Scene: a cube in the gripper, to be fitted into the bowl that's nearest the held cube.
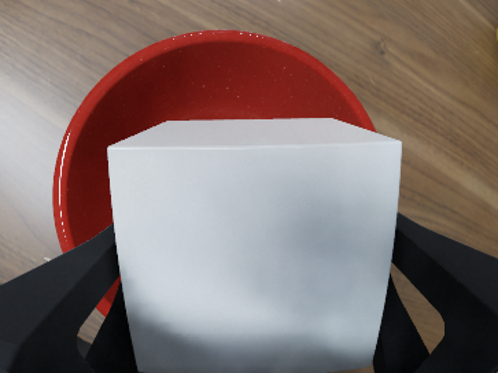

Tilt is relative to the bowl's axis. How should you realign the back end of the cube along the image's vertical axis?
Tilt it up
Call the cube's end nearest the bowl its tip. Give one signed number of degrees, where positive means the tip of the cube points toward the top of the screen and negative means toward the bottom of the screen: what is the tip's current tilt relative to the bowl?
17.8
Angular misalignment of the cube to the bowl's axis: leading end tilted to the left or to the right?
Right
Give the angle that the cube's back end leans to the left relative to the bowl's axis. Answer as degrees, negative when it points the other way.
11.3
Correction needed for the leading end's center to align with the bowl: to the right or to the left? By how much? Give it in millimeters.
3.0 mm left
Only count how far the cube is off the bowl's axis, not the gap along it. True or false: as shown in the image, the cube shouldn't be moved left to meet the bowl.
False
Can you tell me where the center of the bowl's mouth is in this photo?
(234, 197)
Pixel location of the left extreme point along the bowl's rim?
(67, 190)
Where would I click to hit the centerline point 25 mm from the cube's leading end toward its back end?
(252, 222)
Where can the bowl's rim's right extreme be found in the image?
(378, 192)
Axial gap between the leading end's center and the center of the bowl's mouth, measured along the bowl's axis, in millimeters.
Unclear from nearly end-on: about 4 to 21 mm. A look from the side would settle it.
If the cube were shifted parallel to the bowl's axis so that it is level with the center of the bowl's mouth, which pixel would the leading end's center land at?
(241, 200)
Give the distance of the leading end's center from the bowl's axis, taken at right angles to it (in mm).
3.3
